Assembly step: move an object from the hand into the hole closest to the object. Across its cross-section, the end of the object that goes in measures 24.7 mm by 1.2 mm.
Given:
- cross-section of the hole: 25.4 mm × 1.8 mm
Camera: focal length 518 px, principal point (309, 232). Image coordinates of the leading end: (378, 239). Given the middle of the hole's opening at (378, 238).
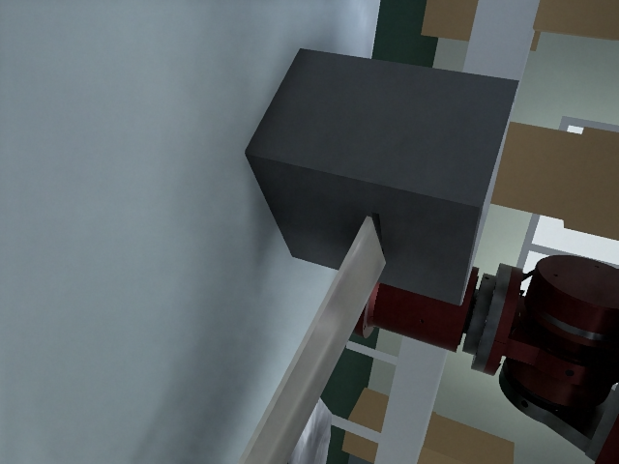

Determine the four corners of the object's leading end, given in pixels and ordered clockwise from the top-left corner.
(368, 211), (373, 213), (385, 263), (381, 261)
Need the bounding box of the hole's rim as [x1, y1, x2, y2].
[371, 211, 384, 261]
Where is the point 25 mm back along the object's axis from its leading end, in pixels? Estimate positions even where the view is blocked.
(333, 328)
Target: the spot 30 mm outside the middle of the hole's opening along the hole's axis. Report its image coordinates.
(336, 350)
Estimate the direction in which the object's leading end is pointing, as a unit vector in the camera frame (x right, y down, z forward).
[0.46, -0.81, 0.37]
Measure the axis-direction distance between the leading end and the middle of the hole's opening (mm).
1.1
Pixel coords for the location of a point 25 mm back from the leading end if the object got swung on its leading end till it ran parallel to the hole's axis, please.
(343, 332)
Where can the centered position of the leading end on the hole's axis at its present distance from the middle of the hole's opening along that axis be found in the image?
(377, 242)
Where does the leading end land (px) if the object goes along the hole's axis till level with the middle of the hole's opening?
(379, 235)
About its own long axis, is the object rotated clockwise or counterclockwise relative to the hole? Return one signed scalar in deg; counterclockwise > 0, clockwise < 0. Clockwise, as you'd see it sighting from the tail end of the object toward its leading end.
4
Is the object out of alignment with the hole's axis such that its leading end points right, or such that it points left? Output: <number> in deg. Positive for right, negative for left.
6
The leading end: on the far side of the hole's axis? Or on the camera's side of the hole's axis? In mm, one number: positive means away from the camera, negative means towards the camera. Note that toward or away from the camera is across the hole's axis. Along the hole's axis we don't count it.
-1.8
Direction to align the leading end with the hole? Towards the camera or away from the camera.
Away
